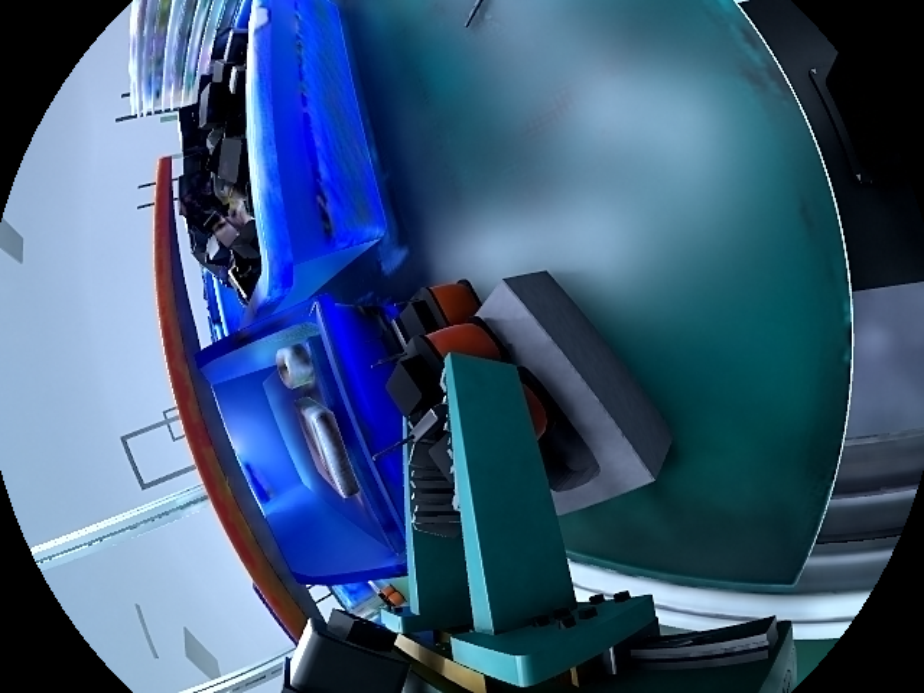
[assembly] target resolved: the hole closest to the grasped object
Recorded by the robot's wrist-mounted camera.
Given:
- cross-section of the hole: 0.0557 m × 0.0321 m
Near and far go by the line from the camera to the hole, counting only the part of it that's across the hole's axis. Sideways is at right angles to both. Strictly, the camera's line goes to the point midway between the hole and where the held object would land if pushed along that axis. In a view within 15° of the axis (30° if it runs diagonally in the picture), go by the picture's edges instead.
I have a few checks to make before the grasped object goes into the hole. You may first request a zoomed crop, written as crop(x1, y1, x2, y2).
crop(290, 120, 730, 560)
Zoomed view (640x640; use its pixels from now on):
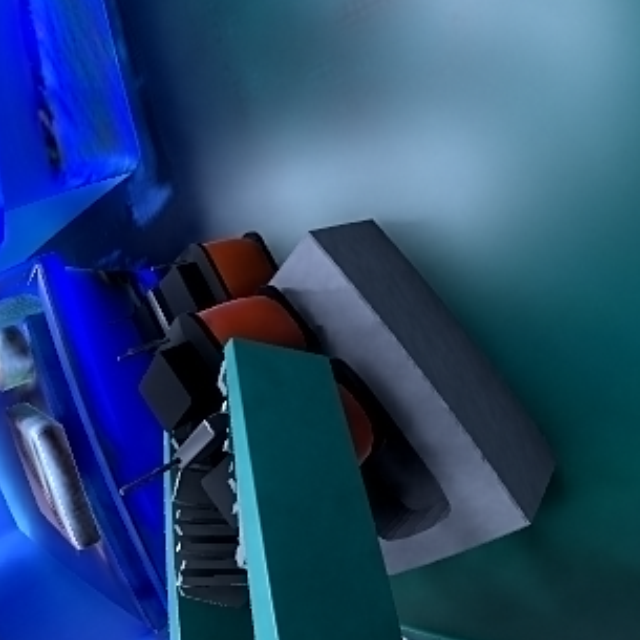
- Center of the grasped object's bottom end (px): (301, 383)
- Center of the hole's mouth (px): (363, 456)
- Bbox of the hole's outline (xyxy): [286, 358, 448, 539]
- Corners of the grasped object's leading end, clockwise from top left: (269, 277), (394, 437), (329, 479), (224, 338)
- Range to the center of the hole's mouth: 13.6 cm
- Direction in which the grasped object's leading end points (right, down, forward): [0.69, -0.28, 0.67]
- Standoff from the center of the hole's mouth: 4.9 mm
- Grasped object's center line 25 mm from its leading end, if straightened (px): (236, 419)
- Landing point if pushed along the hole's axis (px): (312, 377)
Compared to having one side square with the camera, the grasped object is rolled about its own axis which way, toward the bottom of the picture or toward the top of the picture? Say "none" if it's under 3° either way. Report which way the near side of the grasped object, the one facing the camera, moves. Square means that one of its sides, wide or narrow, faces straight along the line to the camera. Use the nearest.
Up
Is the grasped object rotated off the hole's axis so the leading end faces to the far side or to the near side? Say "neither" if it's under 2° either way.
neither
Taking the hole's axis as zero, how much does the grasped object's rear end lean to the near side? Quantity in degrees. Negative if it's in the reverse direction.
0
